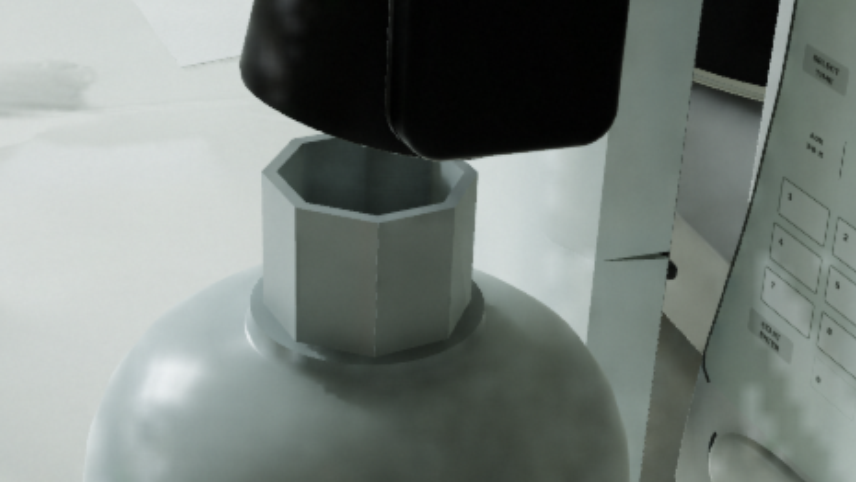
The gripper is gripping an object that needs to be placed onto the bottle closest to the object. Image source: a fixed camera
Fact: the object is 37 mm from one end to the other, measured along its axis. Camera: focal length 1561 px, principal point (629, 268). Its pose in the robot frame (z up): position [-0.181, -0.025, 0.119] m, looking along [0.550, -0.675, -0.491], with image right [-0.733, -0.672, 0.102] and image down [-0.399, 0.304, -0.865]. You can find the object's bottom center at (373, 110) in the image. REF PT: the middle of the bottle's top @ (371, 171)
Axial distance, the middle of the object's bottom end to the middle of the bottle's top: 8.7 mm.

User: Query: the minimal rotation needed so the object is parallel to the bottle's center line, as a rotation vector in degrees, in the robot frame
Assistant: [-15, 3, 0]

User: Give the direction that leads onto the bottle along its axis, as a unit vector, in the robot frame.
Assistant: [0.00, 0.00, -1.00]

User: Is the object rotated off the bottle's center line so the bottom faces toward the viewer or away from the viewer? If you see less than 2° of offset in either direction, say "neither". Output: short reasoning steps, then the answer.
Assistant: If it were straight, the object would be seen about 66° from end-on
It's seen about 74° from end-on
Its top leans 74 - 66 = 8° away from the viewer, so its bottom points toward the viewer
Answer: Toward

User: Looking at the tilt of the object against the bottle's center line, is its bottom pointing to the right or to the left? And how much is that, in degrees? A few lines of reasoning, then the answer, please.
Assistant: Bottom at (373, 110)
10 mm back along its center line: (398, 16)
If it were straight, that would be at (375, 17)
The difference has a component of 23.5 px to the right
At about 10.27 px/mm, that's 23.5 / 10.27 = 2.3 mm
Its top leans asin(2.3 / 10) = 13° that way, so its bottom points to the left
Answer: Left, 13°

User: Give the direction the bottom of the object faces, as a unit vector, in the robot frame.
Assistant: [0.05, 0.26, -0.97]

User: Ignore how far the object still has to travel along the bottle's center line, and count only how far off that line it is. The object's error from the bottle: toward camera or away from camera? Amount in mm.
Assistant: Toward camera, 3.4 mm.

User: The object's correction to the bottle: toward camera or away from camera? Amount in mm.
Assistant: Away from camera, 3.4 mm.

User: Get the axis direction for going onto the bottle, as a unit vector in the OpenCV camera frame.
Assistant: [-0.10, 0.87, 0.49]

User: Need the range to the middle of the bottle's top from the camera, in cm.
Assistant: 16.8 cm

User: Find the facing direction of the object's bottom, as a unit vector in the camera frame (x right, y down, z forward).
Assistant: [-0.31, 0.89, 0.33]

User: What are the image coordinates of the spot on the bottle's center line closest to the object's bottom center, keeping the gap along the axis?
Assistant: (373, 96)

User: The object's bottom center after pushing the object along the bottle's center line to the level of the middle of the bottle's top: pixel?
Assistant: (371, 186)

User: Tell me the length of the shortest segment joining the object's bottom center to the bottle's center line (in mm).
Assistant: 3.4 mm

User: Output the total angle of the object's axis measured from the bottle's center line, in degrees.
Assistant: 15°
